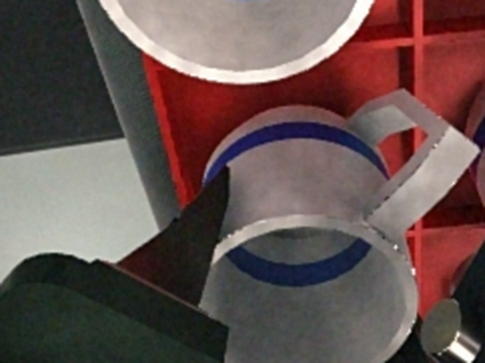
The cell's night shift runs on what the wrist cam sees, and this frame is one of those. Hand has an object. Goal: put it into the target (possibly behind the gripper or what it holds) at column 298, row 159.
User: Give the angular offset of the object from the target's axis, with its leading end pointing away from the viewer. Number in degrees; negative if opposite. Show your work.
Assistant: If it were straight, the object would be seen about 39° from end-on
It's seen about 34° from end-on
Its back end leans 39 - 34 = 5° toward the viewer, so its leading end points away from the viewer
Answer: 5
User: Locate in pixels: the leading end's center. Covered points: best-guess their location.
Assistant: (297, 172)
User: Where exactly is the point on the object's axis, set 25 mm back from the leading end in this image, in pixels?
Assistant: (298, 222)
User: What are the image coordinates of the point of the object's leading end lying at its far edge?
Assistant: (300, 234)
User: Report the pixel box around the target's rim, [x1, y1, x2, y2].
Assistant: [155, 44, 414, 256]
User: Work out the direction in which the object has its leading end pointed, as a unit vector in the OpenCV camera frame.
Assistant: [-0.10, -0.43, 0.90]
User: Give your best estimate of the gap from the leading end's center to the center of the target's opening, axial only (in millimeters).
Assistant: 5.4
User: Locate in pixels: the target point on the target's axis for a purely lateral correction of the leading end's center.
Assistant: (299, 170)
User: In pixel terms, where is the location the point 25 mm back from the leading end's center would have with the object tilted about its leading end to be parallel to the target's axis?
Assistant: (300, 228)
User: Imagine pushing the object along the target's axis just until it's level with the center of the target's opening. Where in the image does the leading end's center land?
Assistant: (296, 161)
